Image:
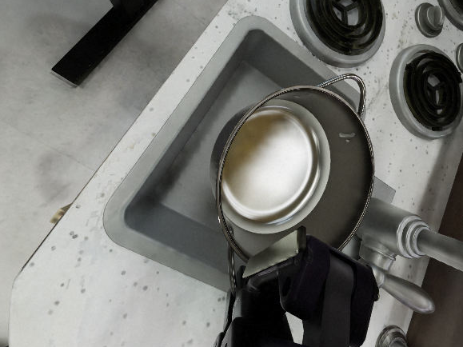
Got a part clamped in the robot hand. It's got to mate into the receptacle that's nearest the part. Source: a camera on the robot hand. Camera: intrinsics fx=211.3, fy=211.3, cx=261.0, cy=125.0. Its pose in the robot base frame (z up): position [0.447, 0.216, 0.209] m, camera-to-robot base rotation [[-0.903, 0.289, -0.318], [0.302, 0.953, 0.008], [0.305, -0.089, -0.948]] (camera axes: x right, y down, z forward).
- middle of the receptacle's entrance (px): x=262, y=152
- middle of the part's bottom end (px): x=270, y=163
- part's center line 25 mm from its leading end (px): x=283, y=168
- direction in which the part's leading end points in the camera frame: [-0.40, -0.02, 0.91]
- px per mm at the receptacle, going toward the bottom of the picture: 1.0
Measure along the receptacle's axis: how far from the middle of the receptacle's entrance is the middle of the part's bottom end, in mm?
Can't tell exactly at this size: roughly 2 to 24 mm. A closer look would settle it.
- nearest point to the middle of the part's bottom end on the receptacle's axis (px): x=267, y=153
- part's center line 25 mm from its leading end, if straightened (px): x=280, y=165
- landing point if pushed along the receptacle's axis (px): x=265, y=161
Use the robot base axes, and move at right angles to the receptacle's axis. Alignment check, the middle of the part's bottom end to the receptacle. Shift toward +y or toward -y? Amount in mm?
-y, 9.5 mm
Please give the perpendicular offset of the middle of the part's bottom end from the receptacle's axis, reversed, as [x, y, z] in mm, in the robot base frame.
[-0.2, -9.5, 0.0]
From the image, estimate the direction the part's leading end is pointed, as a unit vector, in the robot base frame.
[0.07, -0.14, -0.99]
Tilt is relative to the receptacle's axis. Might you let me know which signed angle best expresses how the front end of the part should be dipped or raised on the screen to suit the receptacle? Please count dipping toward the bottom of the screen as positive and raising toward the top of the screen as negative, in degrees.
+5°
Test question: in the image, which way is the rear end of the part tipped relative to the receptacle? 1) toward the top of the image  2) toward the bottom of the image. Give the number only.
2
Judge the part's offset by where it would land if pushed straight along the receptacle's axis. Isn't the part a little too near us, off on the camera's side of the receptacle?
No
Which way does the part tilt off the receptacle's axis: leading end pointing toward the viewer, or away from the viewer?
toward
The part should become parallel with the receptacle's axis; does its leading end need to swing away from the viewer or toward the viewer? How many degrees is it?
away, 7°
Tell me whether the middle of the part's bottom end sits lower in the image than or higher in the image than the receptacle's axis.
lower
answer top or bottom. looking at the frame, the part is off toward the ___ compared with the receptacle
bottom
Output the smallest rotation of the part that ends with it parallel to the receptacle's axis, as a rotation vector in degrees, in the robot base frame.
[8, 4, 0]
